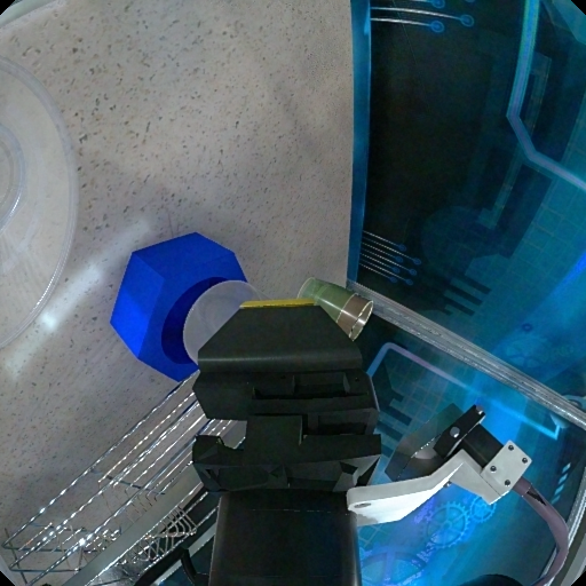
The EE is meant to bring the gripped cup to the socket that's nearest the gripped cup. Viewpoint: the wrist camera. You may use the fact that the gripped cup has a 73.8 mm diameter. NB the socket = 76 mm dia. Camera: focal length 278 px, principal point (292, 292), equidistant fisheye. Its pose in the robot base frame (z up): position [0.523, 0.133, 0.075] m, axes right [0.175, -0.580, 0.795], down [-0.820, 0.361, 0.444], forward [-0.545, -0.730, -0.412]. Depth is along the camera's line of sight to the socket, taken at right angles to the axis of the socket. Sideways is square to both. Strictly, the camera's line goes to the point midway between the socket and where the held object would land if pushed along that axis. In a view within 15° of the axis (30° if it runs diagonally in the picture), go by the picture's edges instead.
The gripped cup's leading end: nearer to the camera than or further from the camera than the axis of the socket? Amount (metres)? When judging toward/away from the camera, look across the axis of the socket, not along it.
further, 0.0105 m
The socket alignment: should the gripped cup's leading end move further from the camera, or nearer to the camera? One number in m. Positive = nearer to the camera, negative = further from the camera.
0.0105
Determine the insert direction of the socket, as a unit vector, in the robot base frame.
[0.00, 0.00, -1.00]
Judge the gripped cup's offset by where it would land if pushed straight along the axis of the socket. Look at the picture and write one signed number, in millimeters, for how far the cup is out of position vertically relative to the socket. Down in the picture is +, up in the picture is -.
-9.1 mm
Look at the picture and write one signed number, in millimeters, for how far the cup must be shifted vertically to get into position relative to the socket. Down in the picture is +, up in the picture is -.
+9.1 mm
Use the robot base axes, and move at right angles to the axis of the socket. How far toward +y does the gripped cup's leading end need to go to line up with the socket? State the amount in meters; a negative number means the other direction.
0.0135
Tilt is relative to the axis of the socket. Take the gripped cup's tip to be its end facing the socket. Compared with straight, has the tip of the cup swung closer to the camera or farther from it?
farther
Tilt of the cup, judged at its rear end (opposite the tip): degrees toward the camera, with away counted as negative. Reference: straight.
15°
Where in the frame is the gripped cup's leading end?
(226, 326)
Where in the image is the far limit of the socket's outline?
(224, 338)
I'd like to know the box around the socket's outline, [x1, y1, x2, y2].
[161, 277, 238, 363]
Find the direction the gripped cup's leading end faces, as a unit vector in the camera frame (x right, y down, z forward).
[-0.70, -0.33, 0.63]
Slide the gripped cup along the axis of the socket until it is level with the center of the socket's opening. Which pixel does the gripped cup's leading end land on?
(216, 318)
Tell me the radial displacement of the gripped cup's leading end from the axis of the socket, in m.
0.0139 m
